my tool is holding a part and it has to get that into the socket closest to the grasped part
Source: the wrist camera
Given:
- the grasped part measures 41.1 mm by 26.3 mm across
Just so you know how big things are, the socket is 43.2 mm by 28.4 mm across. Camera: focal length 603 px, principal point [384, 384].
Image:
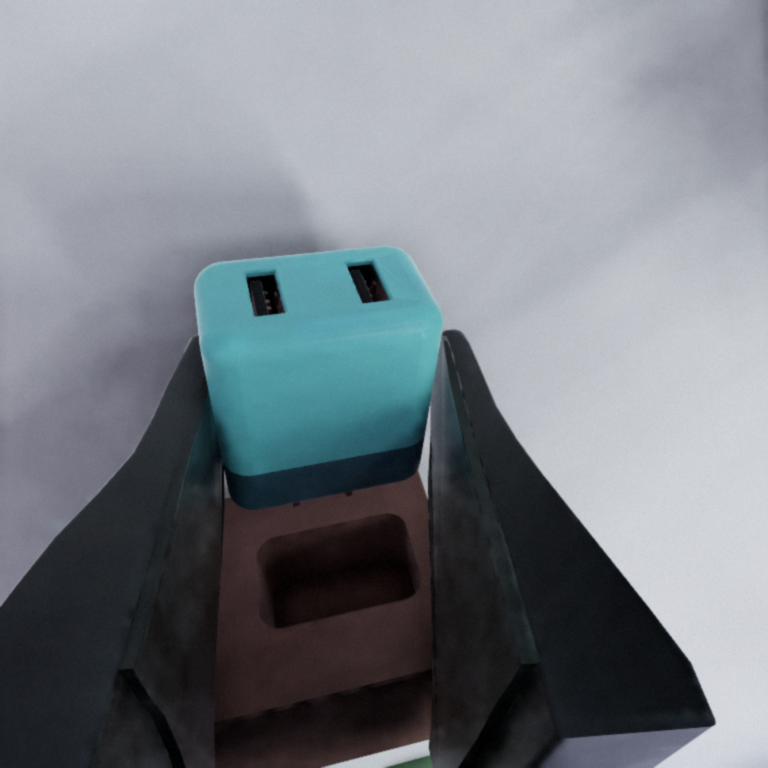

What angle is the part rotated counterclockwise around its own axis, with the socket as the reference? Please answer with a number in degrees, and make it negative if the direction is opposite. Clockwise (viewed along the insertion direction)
4
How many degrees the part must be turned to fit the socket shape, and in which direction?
4° clockwise
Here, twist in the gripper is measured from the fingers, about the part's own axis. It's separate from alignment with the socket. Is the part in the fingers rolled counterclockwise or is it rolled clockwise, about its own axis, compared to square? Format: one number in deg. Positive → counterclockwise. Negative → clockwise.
12
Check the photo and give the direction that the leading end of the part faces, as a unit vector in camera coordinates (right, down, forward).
[-0.06, 0.71, 0.70]
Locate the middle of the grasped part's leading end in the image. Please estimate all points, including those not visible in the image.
[321, 494]
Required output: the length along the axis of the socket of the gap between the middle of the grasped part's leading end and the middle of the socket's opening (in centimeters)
3.02
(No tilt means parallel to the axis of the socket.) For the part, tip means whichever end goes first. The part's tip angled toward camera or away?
away
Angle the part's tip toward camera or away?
toward
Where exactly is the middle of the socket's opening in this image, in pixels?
[336, 566]
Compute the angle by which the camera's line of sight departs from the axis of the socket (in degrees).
34
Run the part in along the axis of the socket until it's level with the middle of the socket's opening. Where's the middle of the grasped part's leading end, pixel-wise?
[336, 565]
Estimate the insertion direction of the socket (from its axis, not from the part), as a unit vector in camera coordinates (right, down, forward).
[0.08, 0.76, 0.64]
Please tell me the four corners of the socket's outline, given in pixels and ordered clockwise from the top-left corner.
[255, 541], [401, 509], [426, 594], [260, 632]
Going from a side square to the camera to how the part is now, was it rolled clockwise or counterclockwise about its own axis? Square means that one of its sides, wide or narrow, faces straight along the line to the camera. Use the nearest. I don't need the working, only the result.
counterclockwise
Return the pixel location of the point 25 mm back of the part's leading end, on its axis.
[319, 426]
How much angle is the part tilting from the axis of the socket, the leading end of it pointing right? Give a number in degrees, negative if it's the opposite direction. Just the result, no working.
-7
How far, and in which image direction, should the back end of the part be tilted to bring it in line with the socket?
7° to the left
